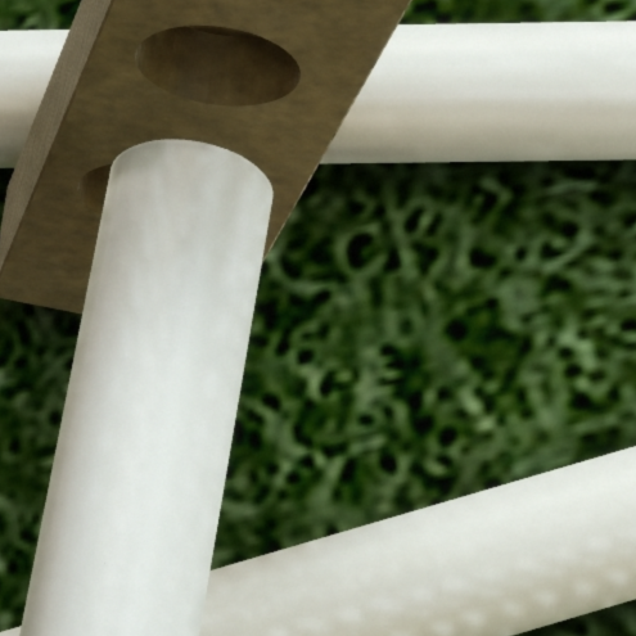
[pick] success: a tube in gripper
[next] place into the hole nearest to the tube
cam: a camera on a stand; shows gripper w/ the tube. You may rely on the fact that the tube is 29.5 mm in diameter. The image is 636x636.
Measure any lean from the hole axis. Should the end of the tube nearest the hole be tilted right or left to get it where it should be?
left

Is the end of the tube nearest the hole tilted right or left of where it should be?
right

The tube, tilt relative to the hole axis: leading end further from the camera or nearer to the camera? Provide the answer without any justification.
further

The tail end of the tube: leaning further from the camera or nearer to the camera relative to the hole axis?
nearer

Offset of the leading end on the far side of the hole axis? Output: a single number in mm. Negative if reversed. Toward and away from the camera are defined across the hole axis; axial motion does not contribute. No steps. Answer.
0.6
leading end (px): (192, 182)
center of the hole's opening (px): (217, 66)
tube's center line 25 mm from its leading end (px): (170, 302)
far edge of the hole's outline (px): (212, 104)
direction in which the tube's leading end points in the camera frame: [0.12, -0.85, 0.51]
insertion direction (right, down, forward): [0.09, -0.89, 0.44]
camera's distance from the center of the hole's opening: 67.8 cm
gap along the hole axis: 23.8 mm
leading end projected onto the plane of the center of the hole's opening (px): (207, 66)
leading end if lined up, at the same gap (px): (202, 182)
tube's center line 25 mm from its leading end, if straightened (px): (174, 308)
